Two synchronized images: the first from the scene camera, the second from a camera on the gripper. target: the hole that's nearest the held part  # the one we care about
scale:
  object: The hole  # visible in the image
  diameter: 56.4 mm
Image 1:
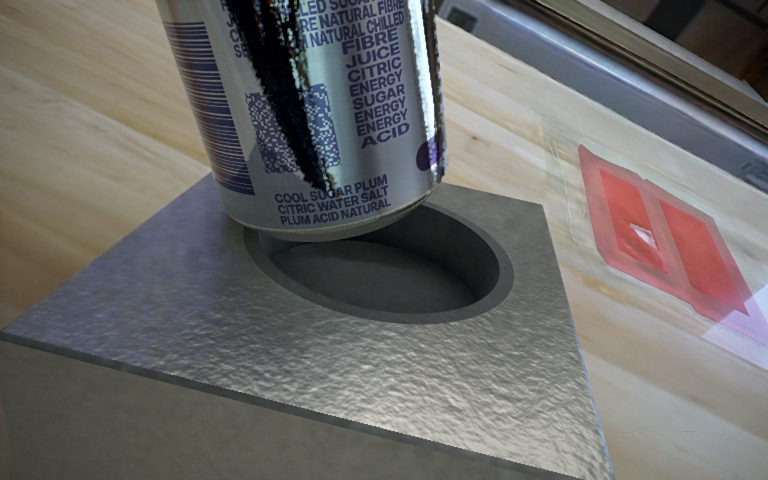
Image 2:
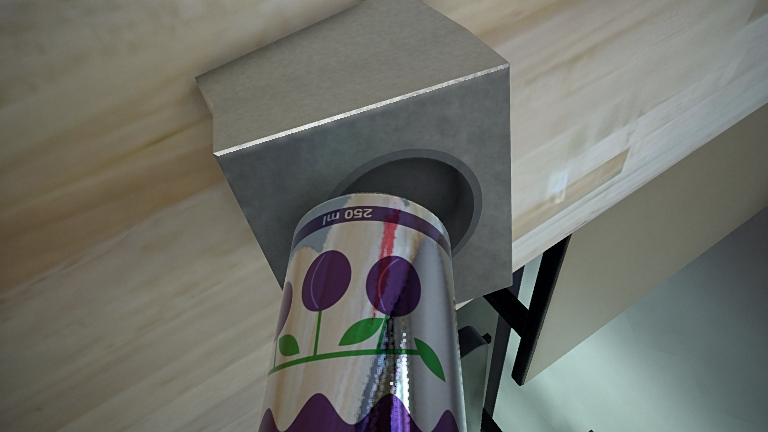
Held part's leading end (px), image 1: [339, 194]
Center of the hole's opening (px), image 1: [381, 241]
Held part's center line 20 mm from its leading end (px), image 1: [322, 113]
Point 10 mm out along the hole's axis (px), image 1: [389, 203]
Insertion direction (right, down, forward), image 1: [-0.18, 0.87, 0.46]
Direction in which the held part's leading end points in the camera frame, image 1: [0.15, 0.85, 0.51]
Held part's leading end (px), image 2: [372, 236]
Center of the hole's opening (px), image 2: [402, 223]
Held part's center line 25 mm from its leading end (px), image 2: [369, 297]
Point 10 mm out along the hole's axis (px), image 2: [410, 241]
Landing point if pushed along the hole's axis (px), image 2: [367, 223]
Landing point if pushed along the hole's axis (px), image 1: [335, 220]
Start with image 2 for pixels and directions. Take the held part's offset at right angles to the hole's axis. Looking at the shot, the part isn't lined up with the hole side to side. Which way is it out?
Left
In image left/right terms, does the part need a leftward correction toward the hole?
No
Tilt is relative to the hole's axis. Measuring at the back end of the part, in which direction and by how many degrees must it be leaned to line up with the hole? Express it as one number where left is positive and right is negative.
-18°
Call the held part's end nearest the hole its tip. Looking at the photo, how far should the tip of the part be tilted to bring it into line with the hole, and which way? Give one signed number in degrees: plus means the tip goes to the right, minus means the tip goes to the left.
-18°
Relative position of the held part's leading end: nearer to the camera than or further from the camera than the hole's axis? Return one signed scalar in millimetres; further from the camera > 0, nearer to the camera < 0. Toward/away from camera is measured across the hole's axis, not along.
-6.9
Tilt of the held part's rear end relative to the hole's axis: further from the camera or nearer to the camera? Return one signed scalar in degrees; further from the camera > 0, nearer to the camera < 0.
4
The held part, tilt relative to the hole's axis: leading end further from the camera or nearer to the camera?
Nearer
